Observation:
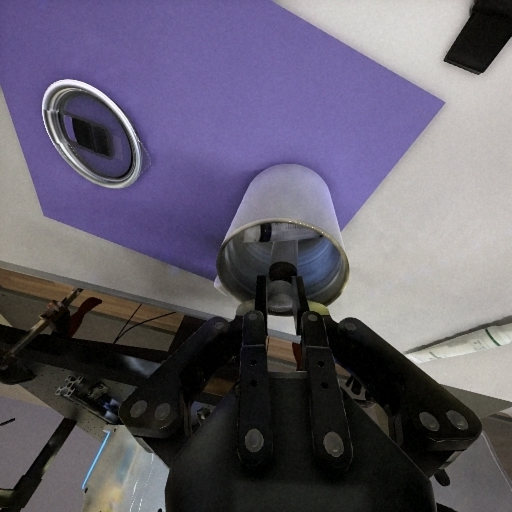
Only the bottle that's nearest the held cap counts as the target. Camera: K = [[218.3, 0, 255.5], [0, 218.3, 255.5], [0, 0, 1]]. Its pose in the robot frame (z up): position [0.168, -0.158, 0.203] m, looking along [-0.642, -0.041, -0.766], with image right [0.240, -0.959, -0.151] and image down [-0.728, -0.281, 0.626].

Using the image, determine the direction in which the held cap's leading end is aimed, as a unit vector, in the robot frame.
[-0.02, 0.10, -0.99]
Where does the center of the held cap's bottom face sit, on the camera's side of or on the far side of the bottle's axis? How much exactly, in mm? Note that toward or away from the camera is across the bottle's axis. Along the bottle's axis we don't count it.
Far side, 0.8 mm
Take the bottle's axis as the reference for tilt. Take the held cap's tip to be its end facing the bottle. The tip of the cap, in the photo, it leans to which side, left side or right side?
left
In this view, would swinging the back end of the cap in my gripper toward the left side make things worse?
No
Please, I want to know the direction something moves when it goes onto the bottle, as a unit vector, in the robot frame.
[0.00, 0.00, -1.00]
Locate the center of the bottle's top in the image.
(281, 284)
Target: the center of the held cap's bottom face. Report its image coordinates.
(279, 289)
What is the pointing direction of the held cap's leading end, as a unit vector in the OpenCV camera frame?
[0.04, -0.64, 0.77]
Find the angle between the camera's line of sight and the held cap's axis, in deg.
48°
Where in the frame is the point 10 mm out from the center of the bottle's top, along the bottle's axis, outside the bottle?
(281, 294)
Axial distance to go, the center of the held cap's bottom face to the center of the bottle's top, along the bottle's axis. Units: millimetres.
4.8 mm
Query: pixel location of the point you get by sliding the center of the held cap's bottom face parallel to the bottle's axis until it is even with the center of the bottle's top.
(279, 285)
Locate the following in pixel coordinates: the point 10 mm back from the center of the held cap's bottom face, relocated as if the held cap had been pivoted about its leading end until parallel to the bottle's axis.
(278, 299)
